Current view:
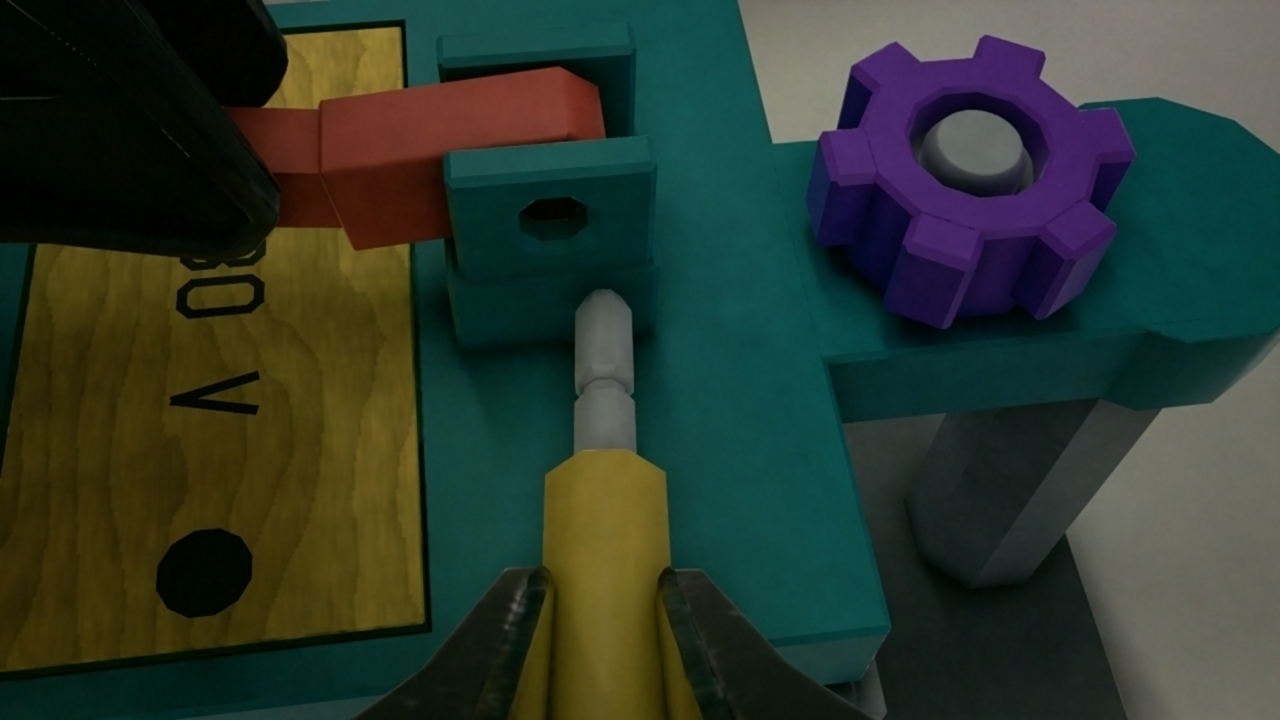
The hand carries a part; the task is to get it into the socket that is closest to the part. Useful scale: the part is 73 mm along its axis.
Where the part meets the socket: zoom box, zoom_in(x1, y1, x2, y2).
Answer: zoom_in(420, 140, 770, 490)
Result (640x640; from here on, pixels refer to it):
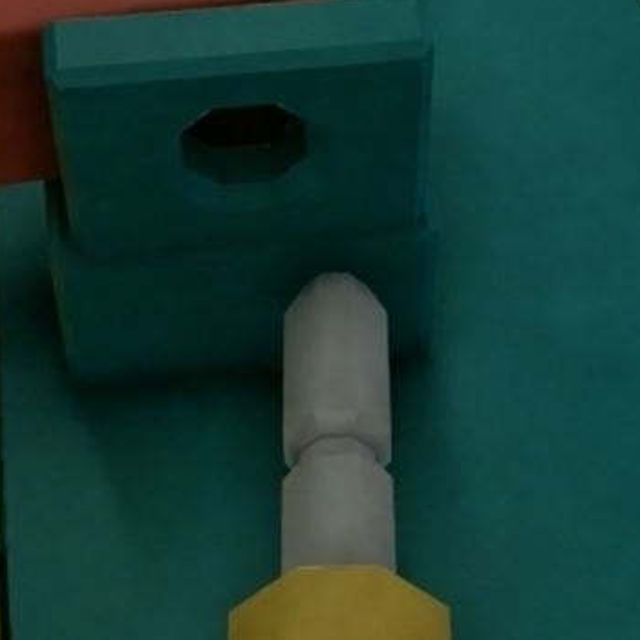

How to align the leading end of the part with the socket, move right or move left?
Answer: left

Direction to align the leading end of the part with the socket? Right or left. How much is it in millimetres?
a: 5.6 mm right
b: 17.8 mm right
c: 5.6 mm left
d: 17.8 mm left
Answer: c

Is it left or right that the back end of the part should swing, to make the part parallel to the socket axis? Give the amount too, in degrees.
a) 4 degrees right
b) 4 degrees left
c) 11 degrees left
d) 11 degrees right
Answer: a

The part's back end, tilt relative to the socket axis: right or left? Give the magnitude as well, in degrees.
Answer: left, 4 degrees

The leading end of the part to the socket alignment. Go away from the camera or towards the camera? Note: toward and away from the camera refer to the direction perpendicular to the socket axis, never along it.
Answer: towards

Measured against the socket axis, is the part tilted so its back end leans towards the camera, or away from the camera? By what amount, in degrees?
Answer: towards, 13 degrees

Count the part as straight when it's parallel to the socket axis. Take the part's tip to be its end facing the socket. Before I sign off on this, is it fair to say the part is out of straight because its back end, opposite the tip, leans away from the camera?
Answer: No
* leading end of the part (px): [335, 293]
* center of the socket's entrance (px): [247, 158]
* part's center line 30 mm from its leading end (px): [339, 585]
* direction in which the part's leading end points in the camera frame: [-0.03, -0.72, 0.69]
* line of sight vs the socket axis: 52 degrees
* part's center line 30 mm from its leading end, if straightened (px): [376, 632]
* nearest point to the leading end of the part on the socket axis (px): [251, 197]
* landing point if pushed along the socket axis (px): [330, 256]
